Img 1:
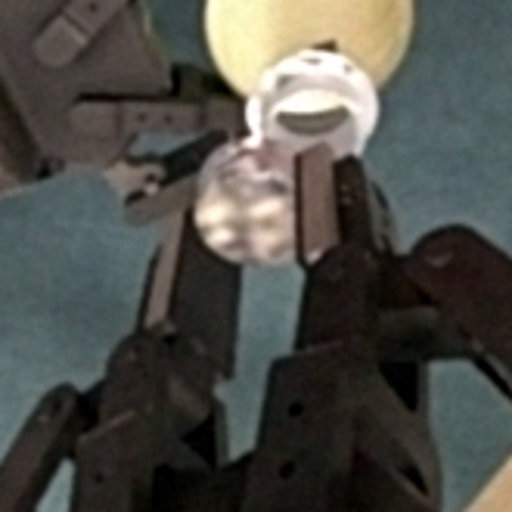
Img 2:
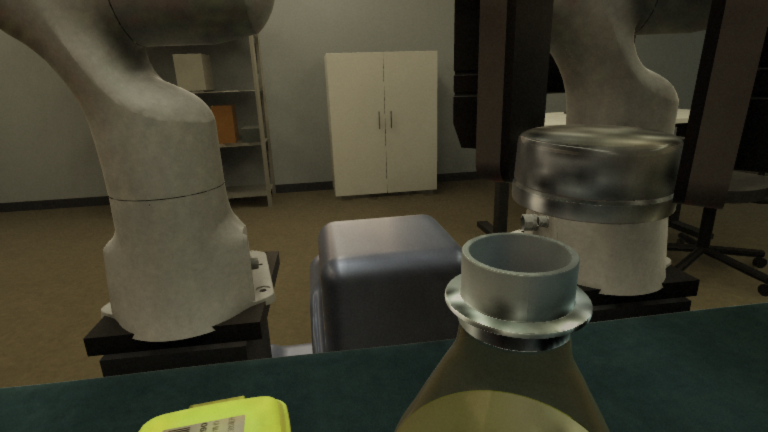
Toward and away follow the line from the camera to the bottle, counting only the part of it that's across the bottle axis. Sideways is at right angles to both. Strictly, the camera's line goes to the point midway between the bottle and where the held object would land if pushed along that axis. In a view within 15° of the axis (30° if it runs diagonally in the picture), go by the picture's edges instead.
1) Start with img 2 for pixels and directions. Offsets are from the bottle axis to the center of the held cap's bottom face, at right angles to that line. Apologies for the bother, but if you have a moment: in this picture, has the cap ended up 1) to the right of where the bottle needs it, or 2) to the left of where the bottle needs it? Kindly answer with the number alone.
1

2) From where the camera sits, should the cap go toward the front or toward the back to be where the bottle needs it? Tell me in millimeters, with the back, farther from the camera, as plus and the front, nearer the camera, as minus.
+5.6 mm

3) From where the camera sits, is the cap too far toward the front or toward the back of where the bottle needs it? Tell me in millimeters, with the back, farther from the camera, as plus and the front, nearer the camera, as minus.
-5.6 mm

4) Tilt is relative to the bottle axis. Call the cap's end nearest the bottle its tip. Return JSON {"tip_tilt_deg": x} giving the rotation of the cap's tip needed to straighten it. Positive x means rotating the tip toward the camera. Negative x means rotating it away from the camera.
{"tip_tilt_deg": 2}

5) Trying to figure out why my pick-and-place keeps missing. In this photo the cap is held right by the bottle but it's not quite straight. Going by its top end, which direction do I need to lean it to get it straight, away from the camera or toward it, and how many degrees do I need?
Away from the camera, 2°
